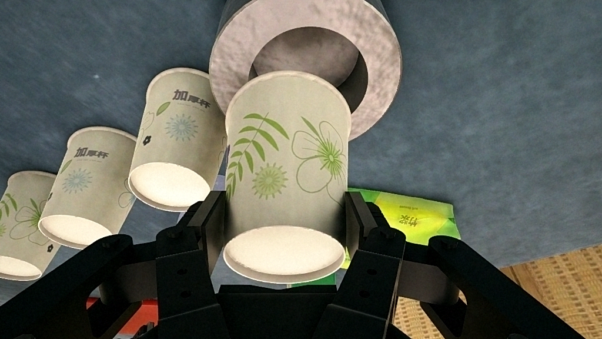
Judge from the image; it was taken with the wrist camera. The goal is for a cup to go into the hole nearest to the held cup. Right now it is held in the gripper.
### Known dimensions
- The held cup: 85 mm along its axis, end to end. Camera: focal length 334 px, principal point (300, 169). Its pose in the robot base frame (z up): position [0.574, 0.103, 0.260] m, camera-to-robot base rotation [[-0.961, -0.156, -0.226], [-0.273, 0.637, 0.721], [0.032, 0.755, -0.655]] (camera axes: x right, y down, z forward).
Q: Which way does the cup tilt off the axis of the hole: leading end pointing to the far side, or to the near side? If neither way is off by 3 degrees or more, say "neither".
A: neither
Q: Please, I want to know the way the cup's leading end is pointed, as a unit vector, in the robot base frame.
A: [-0.03, -0.01, -1.00]
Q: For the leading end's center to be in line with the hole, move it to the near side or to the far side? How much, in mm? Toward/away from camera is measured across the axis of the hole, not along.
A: 8.8 mm to the near side
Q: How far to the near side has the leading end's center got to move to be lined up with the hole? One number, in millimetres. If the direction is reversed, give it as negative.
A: 8.8
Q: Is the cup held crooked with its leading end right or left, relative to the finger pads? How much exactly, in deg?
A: 0 degrees
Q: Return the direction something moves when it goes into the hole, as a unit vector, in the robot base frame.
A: [0.00, 0.00, -1.00]
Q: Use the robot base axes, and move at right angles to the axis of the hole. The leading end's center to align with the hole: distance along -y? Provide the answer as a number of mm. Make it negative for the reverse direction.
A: 12.1
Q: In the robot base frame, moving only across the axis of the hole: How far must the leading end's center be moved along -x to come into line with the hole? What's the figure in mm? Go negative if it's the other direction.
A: 9.4
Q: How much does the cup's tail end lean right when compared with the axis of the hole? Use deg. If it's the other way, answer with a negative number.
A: -1
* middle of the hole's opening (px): (306, 86)
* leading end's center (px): (286, 125)
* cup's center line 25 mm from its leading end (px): (285, 155)
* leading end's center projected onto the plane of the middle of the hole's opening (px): (286, 98)
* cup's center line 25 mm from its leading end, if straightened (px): (287, 155)
